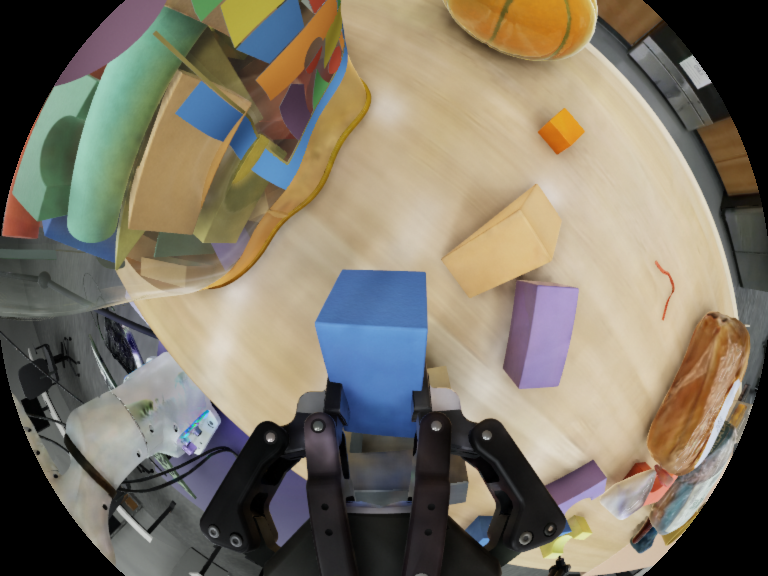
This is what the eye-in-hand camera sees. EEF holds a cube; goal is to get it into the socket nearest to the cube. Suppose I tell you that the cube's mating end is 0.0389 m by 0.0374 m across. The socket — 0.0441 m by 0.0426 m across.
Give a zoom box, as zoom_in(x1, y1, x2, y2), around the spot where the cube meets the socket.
zoom_in(240, 280, 490, 530)
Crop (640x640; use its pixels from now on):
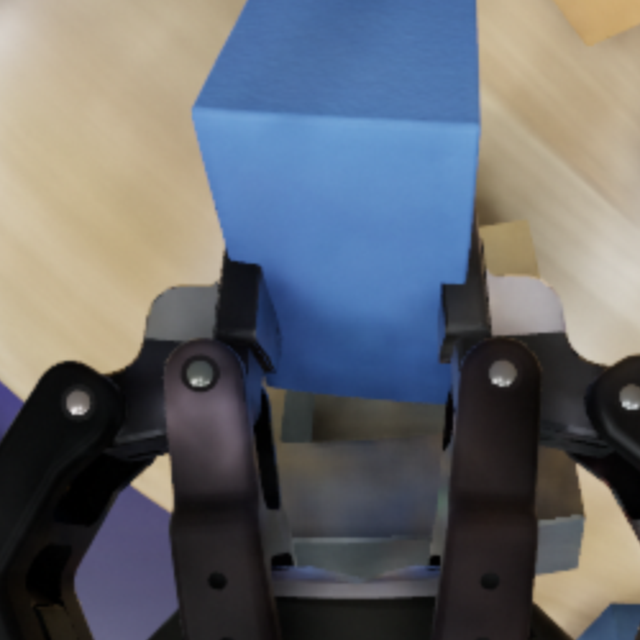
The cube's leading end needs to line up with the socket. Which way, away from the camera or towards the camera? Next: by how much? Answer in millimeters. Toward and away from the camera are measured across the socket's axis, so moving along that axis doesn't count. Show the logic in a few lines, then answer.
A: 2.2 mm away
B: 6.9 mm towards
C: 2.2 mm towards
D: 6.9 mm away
Leading end at (367, 323), socket at (374, 359)
Gap along the axis ≈ 17.5 mm
Pushed straight in, it lands at (382, 364)
Its miss has a component of 7.3 px towards the camera
Scale that way ≈ 3.34 px/mm
Offset = 7.3 / 3.34 = 2.2 mm
Answer: A
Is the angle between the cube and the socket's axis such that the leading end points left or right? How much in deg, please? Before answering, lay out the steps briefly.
Leading end at (367, 323)
50 mm back along its center line: (356, 159)
If it were straight, that would be at (307, 151)
The difference has a component of 42.6 px right
At about 5.88 px/mm, that's 42.6 / 5.88 = 7.2 mm
Its tail end leans asin(7.2 / 50) = 8° that way, so its leading end points left
Answer: left, 8°
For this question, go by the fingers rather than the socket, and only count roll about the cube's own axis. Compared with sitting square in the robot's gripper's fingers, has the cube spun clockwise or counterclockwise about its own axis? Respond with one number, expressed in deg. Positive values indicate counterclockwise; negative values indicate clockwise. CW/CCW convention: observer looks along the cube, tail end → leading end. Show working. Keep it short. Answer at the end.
Across its leading end, its midline runs from (284, 315) to (452, 328)
Square in the fingers, that would run from (282, 323) to (452, 319)
So it's rolled about 7° clockwise
Answer: -7
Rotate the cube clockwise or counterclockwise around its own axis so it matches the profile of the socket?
counterclockwise
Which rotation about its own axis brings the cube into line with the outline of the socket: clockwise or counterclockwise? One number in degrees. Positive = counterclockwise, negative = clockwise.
+6
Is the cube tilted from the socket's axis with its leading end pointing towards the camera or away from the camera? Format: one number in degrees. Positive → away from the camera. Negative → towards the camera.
+6
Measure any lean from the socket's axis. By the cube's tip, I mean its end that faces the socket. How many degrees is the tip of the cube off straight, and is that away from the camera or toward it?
6°, away from the camera
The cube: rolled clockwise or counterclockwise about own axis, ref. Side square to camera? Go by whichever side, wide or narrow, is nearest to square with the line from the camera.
clockwise
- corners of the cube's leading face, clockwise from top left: (300, 249), (455, 260), (448, 406), (265, 389)
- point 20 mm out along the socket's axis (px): (356, 311)
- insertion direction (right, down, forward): [0.20, 0.86, 0.46]
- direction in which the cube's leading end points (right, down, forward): [0.04, 0.85, 0.52]
